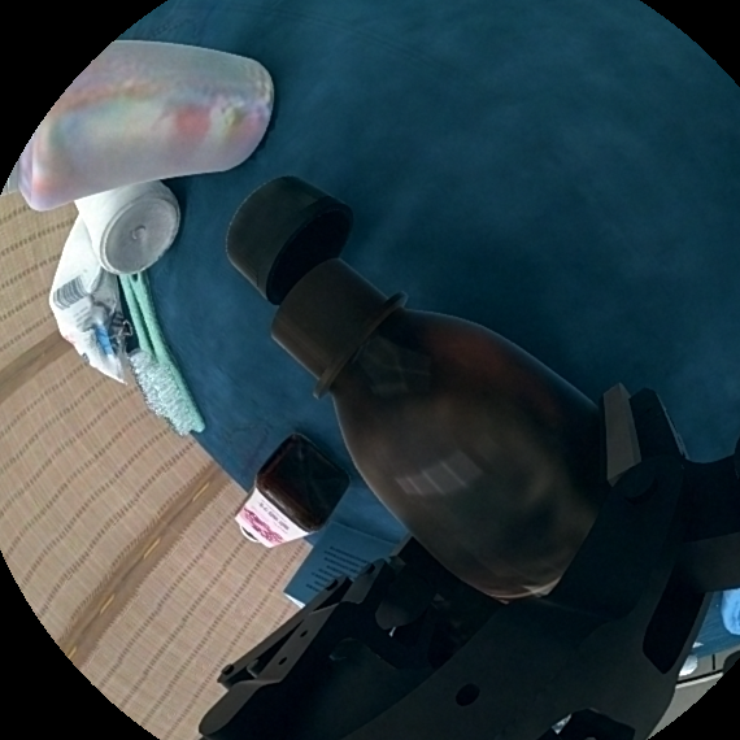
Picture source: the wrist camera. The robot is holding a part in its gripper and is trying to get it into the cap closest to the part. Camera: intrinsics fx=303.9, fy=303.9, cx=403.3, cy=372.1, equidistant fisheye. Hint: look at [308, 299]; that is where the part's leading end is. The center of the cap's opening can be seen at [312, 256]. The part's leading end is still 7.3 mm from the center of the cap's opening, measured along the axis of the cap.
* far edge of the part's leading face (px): [321, 307]
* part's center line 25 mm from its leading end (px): [385, 367]
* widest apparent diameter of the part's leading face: 104 px
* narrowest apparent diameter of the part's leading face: 35 px
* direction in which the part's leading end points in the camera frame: [-0.75, -0.66, -0.05]
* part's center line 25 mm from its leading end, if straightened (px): [387, 365]
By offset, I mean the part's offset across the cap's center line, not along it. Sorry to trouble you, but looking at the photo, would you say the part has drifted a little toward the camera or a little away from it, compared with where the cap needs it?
toward
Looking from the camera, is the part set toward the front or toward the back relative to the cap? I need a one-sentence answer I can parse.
It is set toward the front.
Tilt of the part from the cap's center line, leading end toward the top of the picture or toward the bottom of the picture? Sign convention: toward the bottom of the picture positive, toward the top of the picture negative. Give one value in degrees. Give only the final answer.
-1
